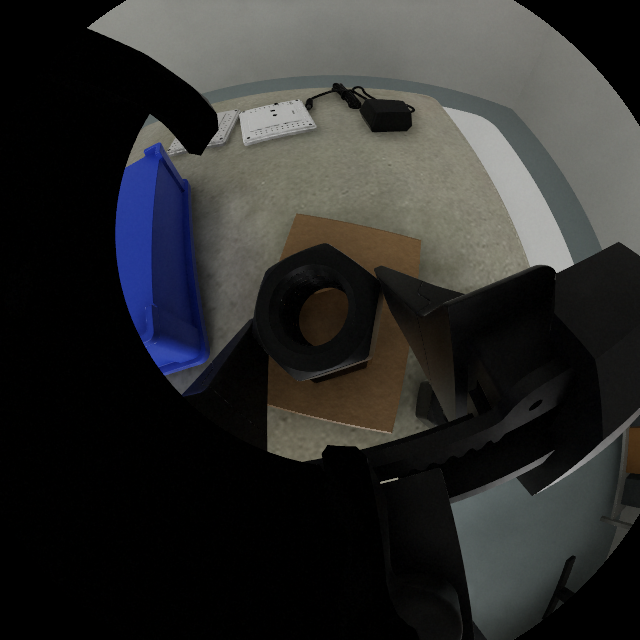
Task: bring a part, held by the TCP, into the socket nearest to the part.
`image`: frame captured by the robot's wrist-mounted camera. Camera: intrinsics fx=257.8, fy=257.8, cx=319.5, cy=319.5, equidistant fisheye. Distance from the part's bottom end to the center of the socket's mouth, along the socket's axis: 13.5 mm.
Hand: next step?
Swing the part's tail end 16° right and 6° up in the image, pivoting on its lower end. Shift the part 1.1 mm down in the image. Then slide it straight in.
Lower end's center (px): (328,318)
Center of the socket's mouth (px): (328,327)
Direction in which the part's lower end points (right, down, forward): [0.29, 0.15, 0.95]
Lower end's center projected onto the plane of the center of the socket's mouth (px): (327,325)
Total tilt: 17°
